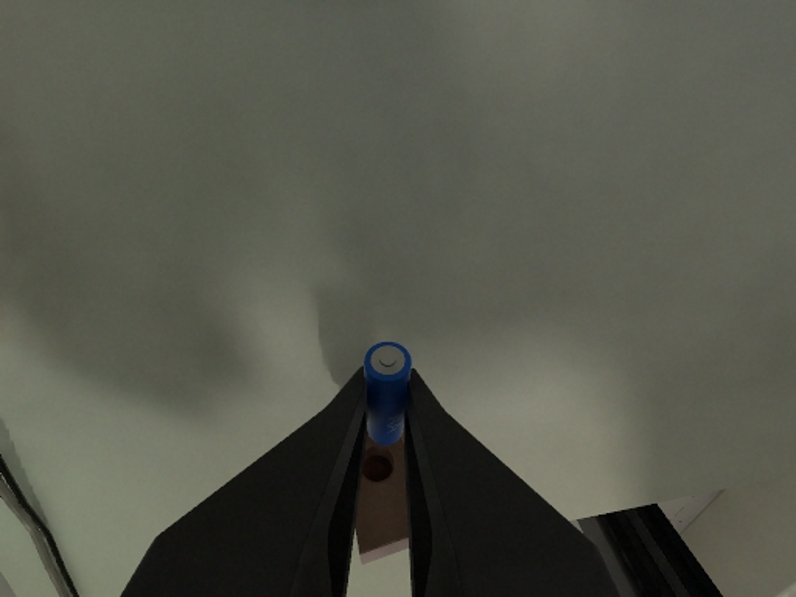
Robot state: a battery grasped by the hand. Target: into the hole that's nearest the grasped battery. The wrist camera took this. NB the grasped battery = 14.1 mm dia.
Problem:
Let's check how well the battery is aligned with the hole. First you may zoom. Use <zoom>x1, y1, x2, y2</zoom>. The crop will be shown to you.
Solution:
<zoom>280, 320, 480, 520</zoom>
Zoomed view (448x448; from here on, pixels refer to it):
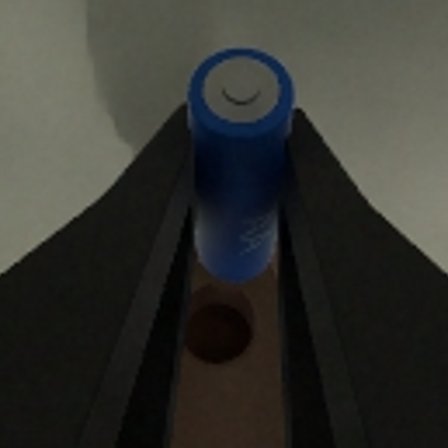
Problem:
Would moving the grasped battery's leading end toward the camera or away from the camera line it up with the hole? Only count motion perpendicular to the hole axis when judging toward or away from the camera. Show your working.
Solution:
Leading end at (235, 243), hole at (217, 321)
Gap along the axis ≈ 25.6 mm
Pushed straight in, it lands at (232, 295)
Its miss has a component of 26.1 px away from the camera
Scale that way ≈ 5.25 px/mm
Offset = 26.1 / 5.25 = 5.0 mm
So: toward
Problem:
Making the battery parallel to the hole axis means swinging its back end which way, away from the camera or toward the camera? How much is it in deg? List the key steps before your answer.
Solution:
If it were straight, the battery would be seen about 23° from end-on
It's seen about 22° from end-on
Its back end leans 23 - 22 = 1° toward the camera, so its leading end points away from the camera
So: away, 1 degree
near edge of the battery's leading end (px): (234, 284)
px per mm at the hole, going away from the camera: 5.4
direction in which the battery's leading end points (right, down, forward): [-0.04, 0.70, 0.72]
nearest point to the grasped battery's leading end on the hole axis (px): (218, 271)
